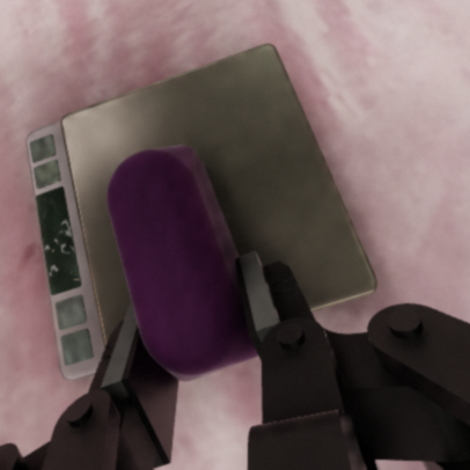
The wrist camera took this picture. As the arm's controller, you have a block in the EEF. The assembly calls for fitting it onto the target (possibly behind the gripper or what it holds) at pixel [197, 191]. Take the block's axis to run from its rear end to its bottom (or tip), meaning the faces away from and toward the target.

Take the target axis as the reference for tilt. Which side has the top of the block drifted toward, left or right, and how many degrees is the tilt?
Left, 4°

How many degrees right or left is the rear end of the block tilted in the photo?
4° left.

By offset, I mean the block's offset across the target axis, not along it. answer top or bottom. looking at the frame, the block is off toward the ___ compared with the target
bottom

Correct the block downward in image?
No

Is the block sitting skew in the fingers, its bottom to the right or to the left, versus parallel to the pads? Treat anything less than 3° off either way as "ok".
ok

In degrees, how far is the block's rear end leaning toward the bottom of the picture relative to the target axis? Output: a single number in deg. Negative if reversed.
0

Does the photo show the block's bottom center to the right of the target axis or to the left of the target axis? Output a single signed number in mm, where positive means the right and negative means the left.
0

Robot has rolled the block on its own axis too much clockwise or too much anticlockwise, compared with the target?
anticlockwise

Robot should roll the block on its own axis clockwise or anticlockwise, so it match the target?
clockwise

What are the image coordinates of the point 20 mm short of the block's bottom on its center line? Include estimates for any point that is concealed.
(180, 252)

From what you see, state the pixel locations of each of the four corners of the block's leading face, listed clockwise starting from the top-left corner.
(132, 182), (200, 153), (272, 341), (189, 369)

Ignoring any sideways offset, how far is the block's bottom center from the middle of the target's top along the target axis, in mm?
Can't tell exactly when looking along the axis: probably 1 to 17 mm. A look from the side would settle it.

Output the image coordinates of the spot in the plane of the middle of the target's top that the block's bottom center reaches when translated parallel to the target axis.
(197, 253)

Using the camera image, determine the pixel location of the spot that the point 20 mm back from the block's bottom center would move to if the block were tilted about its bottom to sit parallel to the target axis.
(184, 252)

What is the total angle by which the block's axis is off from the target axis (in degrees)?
4°
